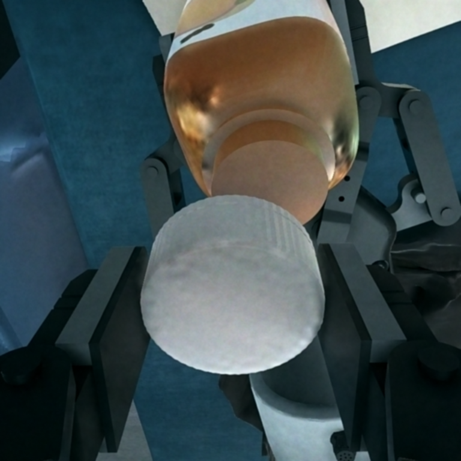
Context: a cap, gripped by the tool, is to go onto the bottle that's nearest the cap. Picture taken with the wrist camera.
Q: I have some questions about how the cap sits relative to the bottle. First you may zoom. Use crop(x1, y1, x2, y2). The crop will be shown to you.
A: crop(110, 90, 390, 370)
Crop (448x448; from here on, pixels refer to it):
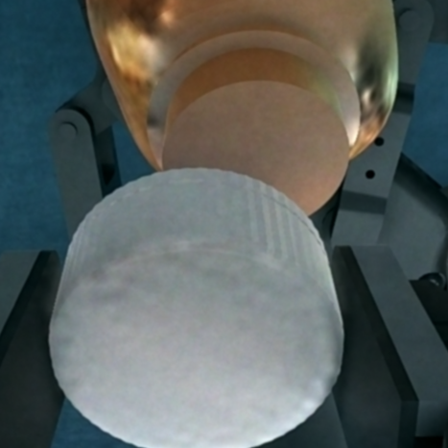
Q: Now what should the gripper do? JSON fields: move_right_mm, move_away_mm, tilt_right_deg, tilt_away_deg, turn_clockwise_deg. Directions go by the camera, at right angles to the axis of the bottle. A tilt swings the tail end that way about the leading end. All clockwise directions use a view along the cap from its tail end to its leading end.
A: {"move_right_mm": 9.8, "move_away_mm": -2.2, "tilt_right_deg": -1, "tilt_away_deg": 8, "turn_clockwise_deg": 0}
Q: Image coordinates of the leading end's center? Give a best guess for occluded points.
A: (196,280)
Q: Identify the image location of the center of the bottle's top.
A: (254,162)
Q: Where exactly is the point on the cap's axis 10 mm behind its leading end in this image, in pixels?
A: (196,326)
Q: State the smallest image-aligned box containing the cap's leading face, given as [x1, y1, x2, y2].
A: [65, 166, 327, 374]
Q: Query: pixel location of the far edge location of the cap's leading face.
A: (203,374)
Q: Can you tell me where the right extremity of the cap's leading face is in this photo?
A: (328,275)
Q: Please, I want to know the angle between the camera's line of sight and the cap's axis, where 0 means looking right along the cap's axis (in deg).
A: 38
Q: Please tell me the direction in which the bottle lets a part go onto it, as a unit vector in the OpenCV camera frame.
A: [0.01, -0.67, 0.74]
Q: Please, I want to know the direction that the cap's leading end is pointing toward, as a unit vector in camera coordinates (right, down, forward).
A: [0.01, -0.56, 0.83]
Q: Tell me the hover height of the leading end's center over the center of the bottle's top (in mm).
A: 25
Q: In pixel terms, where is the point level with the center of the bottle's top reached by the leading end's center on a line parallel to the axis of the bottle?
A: (197,175)
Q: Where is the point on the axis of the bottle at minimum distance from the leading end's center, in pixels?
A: (263,267)
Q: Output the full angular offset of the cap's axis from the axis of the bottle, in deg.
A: 8
